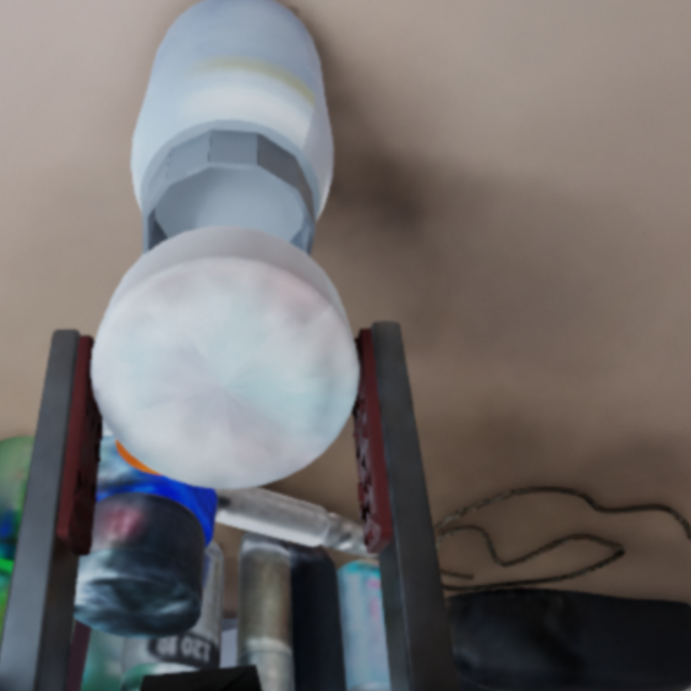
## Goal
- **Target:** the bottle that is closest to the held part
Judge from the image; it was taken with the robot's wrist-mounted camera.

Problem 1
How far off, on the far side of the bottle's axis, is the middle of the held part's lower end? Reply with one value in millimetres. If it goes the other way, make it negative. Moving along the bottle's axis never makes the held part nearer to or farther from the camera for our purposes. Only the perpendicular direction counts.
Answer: -3.2
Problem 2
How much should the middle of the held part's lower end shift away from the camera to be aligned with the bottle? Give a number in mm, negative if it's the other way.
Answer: 3.2
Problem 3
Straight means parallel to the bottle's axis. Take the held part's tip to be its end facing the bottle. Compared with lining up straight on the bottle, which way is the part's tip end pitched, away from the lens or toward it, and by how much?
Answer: Away from the lens, 17°
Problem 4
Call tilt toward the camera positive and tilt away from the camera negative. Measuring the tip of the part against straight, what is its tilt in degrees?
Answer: -17°
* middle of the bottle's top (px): [227, 241]
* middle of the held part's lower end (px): [225, 339]
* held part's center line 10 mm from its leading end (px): [224, 362]
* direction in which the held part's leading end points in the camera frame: [0.05, -0.49, 0.87]
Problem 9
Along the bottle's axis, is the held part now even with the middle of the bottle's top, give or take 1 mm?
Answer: no
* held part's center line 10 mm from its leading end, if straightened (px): [224, 373]
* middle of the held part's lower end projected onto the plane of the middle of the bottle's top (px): [231, 231]
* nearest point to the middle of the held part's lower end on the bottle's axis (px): [220, 350]
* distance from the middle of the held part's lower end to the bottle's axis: 3.3 mm
